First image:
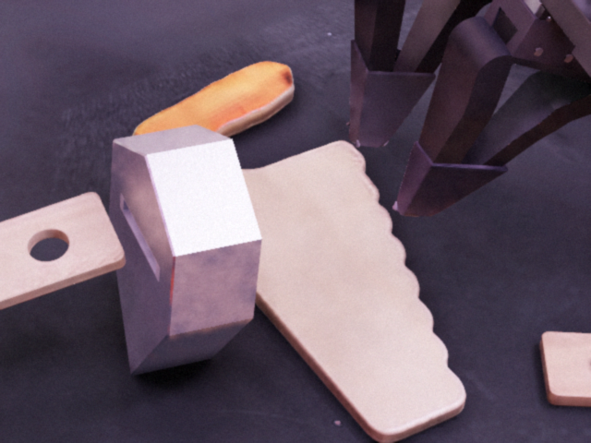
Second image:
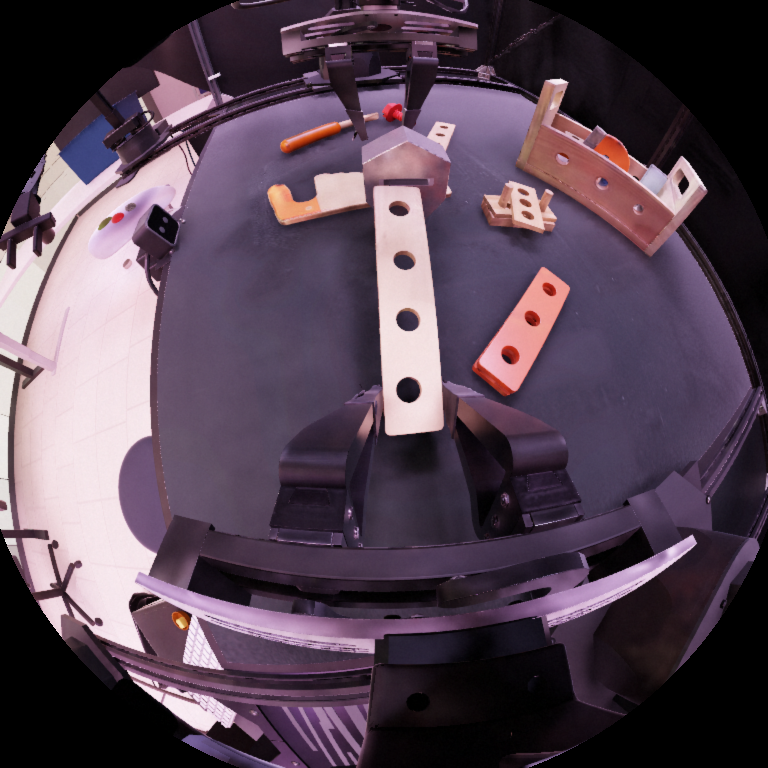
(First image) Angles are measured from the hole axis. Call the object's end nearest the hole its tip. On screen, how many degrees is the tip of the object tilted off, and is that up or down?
8°, up
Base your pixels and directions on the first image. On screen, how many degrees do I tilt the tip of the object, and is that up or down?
8°, down
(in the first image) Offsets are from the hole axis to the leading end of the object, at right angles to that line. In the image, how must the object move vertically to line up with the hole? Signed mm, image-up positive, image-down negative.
-4 mm
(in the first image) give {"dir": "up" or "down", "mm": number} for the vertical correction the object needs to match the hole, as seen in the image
{"dir": "down", "mm": 4}
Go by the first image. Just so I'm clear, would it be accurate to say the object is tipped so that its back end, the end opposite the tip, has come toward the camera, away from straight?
No
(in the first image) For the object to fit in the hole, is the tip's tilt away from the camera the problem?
No
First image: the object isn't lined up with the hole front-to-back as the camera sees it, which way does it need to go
forward, toward the camera
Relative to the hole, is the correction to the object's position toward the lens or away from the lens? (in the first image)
Toward the lens
